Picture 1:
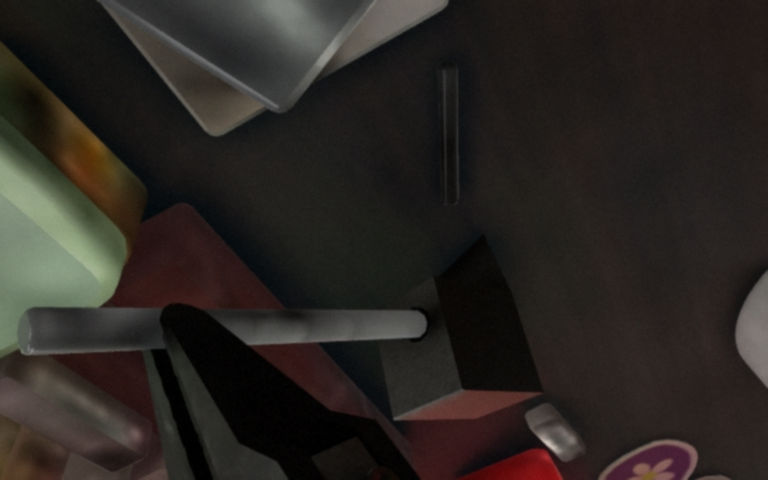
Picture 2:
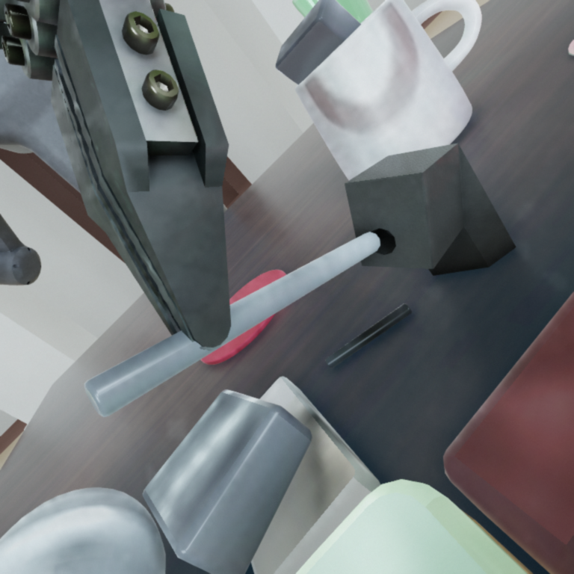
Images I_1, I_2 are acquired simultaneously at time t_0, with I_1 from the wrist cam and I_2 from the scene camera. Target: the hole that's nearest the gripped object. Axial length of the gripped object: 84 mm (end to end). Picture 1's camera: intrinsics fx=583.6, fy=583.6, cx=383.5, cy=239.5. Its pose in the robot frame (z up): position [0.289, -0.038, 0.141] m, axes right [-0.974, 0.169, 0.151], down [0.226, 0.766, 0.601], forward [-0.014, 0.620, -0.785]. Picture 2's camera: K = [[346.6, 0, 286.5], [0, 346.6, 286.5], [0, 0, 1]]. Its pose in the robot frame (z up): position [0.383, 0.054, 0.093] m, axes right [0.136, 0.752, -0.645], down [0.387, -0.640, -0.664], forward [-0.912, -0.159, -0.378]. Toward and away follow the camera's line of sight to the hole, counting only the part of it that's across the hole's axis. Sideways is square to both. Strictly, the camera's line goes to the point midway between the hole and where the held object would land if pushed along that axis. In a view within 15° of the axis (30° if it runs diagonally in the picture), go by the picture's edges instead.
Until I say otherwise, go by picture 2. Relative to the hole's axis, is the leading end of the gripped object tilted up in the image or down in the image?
Down
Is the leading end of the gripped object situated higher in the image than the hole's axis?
Yes
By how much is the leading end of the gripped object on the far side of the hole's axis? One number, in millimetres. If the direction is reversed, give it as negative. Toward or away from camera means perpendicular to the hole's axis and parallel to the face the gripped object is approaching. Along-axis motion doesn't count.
1.0
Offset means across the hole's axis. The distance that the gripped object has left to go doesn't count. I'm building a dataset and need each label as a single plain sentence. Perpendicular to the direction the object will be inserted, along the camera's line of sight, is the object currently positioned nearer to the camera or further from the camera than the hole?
It is positioned further from the camera.
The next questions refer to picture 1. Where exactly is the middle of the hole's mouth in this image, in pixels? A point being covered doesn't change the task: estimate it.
(416, 324)
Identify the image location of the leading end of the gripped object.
(417, 324)
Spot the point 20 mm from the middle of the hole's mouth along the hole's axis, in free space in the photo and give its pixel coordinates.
(353, 315)
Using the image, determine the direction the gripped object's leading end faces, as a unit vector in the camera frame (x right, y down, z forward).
[0.67, 0.10, 0.74]
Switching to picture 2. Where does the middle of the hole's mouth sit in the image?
(381, 241)
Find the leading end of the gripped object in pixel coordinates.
(372, 241)
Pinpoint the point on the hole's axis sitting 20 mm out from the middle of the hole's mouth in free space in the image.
(350, 272)
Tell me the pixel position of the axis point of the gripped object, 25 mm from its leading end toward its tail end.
(323, 269)
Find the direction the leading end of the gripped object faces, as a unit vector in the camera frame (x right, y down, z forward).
[0.67, -0.38, 0.64]
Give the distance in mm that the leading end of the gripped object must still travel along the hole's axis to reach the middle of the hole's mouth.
2.0 mm
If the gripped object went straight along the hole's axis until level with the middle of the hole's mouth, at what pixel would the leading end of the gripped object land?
(374, 238)
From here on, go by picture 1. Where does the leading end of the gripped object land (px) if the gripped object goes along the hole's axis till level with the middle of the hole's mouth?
(423, 324)
